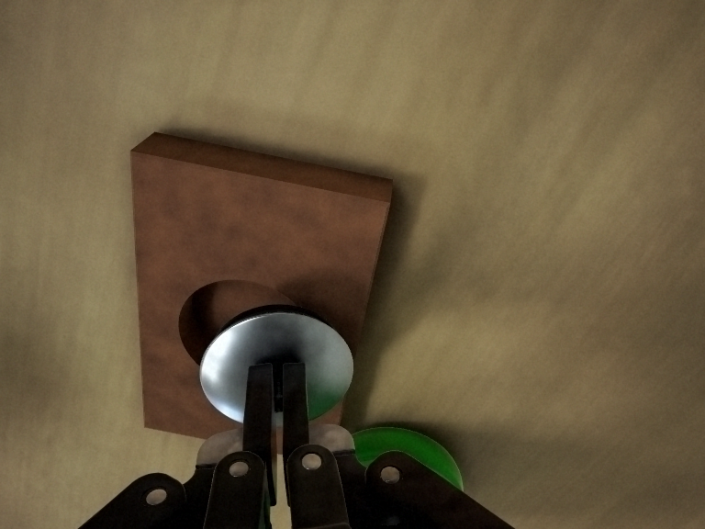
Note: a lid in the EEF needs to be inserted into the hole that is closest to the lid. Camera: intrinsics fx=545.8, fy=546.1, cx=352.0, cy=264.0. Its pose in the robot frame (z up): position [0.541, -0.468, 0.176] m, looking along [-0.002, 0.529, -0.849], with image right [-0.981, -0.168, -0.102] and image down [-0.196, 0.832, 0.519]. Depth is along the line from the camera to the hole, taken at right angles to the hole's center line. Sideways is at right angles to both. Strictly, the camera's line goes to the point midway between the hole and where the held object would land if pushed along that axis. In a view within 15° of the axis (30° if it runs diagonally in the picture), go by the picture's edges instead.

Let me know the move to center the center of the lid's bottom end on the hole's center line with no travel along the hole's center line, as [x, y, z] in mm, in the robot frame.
[14.8, 7.6, 0.0]
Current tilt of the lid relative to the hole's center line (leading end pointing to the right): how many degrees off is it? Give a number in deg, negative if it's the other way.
-13
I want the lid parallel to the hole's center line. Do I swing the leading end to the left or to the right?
Right
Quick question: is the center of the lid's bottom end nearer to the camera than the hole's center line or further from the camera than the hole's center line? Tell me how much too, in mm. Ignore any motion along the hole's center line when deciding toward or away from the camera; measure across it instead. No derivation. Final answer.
Nearer, 10.2 mm
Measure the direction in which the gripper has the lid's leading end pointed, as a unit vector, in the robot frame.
[0.23, 0.03, -0.97]
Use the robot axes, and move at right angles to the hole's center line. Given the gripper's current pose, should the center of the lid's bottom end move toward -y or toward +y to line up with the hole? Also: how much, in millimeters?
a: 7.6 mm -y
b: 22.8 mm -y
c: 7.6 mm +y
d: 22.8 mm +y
c
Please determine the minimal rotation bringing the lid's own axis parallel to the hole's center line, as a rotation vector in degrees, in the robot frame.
[-2, 13, 0]
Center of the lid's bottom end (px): [277, 357]
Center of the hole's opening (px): [246, 337]
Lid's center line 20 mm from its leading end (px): [278, 400]
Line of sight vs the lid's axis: 41°
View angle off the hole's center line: 42°
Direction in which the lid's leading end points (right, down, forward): [-0.13, -0.52, 0.84]
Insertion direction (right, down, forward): [0.10, -0.52, 0.85]
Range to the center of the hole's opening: 21.2 cm
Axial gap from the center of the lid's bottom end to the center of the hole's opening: 15.5 mm
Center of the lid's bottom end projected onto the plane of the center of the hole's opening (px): [286, 330]
